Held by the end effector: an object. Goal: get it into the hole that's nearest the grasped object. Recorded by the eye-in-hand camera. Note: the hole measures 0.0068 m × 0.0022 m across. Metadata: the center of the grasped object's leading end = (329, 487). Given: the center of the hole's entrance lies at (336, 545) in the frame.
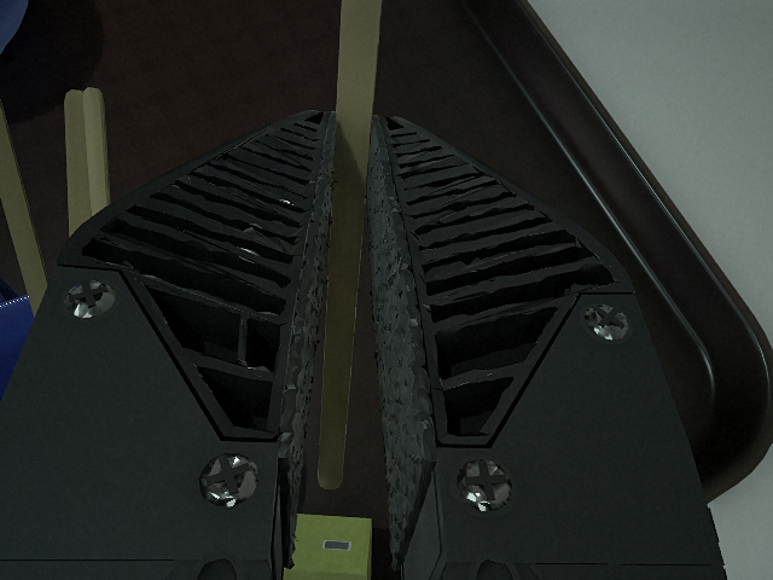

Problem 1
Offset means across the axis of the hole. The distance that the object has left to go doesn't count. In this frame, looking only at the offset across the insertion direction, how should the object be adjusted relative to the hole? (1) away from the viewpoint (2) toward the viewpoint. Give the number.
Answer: 1
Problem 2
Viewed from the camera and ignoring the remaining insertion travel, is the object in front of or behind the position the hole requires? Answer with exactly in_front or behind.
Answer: in_front
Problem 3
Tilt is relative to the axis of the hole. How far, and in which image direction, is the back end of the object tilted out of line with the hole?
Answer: 5° to the right
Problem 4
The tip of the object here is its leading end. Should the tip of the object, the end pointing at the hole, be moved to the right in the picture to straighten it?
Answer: Yes
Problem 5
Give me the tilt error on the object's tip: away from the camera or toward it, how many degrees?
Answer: Toward the camera, 5°
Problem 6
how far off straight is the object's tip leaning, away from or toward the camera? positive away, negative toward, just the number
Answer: -5°
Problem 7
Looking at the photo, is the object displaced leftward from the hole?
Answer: Yes
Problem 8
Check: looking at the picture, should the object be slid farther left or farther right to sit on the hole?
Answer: Farther right
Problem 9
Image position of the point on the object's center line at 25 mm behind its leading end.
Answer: (334, 416)
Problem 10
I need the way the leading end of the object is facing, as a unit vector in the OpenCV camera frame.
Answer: [-0.09, 0.82, 0.57]
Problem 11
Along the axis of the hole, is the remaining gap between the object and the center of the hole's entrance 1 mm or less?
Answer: no
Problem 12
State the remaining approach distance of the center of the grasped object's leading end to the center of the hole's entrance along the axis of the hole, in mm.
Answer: 31.2 mm
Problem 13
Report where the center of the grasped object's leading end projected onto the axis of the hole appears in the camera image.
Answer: (333, 482)
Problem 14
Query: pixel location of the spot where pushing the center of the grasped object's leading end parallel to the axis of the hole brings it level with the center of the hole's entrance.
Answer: (333, 550)
